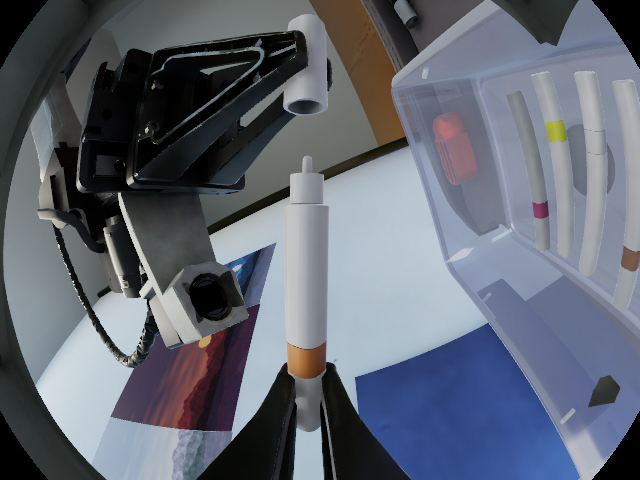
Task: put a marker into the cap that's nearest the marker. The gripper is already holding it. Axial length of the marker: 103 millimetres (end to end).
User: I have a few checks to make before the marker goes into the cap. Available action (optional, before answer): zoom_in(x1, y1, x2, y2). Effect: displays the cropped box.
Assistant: zoom_in(200, 60, 450, 310)
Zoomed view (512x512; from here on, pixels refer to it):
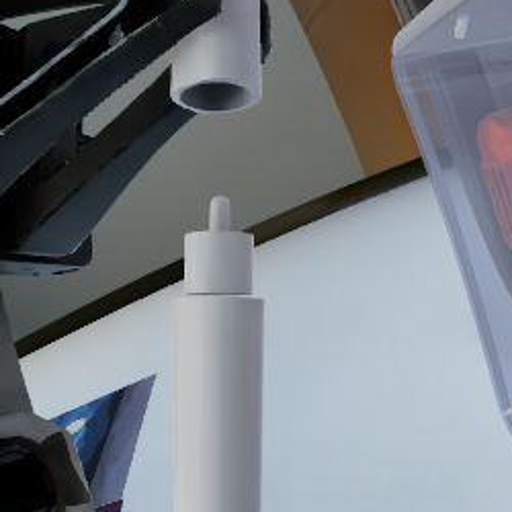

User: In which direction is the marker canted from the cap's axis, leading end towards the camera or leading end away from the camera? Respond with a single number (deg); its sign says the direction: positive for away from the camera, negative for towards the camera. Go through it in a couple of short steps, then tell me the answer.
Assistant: Leading end at [220, 196]
30 mm back along its center line: [218, 393]
If it were straight, that would be at [222, 393]
The difference has a component of 0.1 px away from the camera
At about 0.98 px/mm, that's 0.1 / 0.98 = 0.1 mm
Its rear end leans asin(0.1 / 30) = 0° that way
Answer: 0

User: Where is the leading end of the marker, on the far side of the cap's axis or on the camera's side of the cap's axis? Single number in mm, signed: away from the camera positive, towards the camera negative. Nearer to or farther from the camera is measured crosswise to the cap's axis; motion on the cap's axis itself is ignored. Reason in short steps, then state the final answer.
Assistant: Leading end at [220, 196], cap at [216, 97]
Gap along the axis ≈ 15.5 mm
Pushed straight in, it lands at [220, 103]
Its miss has a component of 6.2 px away from the camera
Scale that way ≈ 2.54 px/mm
Offset = 6.2 / 2.54 = 2.4 mm
Answer: 2.4

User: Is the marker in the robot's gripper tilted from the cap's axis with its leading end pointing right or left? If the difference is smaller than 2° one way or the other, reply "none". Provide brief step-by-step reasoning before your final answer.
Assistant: Leading end at [220, 196]
30 mm back along its center line: [218, 393]
If it were straight, that would be at [222, 393]
The difference has a component of 3.9 px left
At about 6.6 px/mm, that's 3.9 / 6.6 = 0.6 mm
Its rear end leans asin(0.6 / 30) = 1° that way, so its leading end points right
Answer: none

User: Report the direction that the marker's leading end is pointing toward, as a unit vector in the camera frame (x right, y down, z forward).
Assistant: [0.01, -0.99, -0.10]
